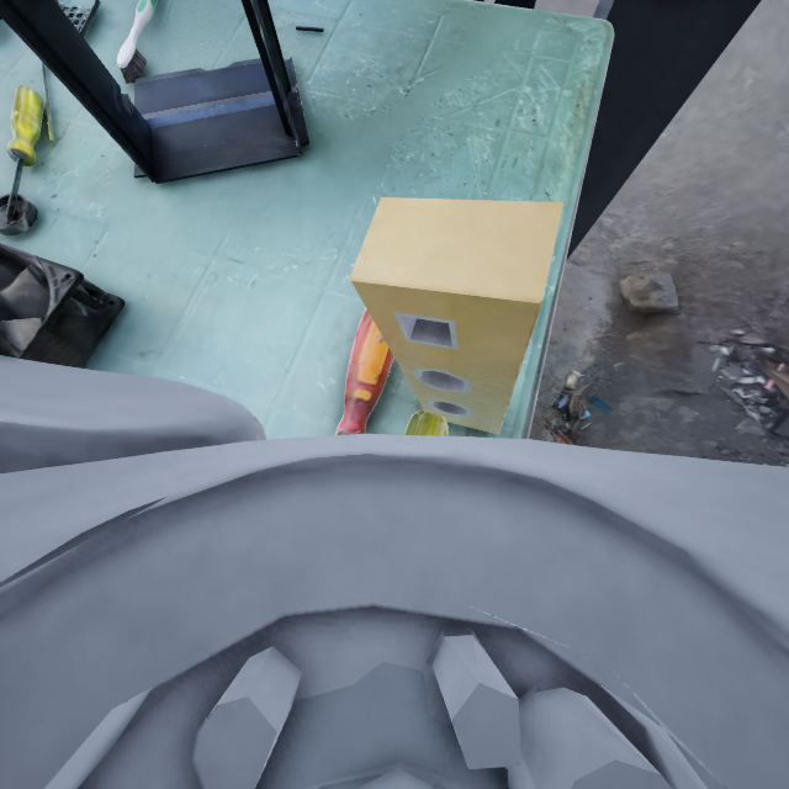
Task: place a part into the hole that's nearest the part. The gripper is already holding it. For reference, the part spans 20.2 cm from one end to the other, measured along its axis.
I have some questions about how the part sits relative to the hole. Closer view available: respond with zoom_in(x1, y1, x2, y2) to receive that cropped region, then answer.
zoom_in(390, 320, 520, 450)
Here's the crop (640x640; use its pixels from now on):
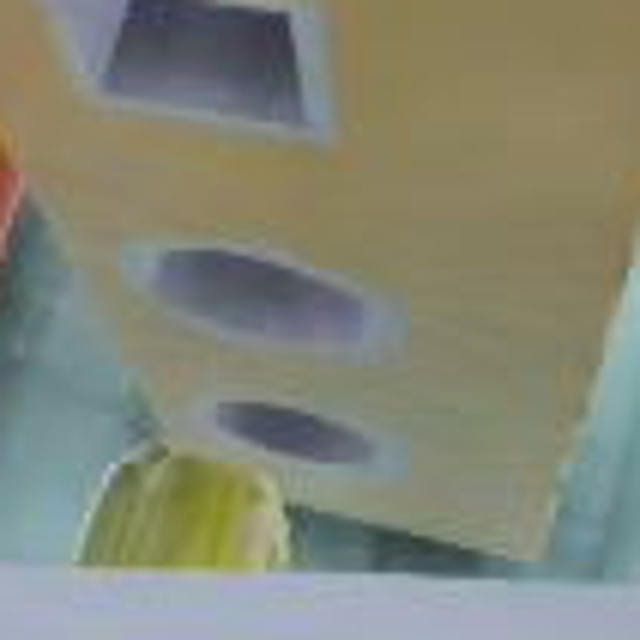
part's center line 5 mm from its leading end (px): x=192, y=520
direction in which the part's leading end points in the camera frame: [0.31, -0.91, 0.28]
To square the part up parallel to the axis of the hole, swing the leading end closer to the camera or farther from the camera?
closer
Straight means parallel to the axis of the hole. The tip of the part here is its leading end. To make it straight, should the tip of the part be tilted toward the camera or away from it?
The tip should be tilted 2.7° toward the camera.
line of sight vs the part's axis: 75.3°
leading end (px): x=206, y=471
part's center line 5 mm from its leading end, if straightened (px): x=192, y=521
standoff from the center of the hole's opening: 14.4 mm
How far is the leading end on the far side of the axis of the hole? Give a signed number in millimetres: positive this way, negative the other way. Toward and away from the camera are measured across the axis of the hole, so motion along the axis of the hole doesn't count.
9.7
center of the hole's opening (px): x=255, y=300
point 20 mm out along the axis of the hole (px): x=197, y=509
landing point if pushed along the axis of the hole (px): x=246, y=330
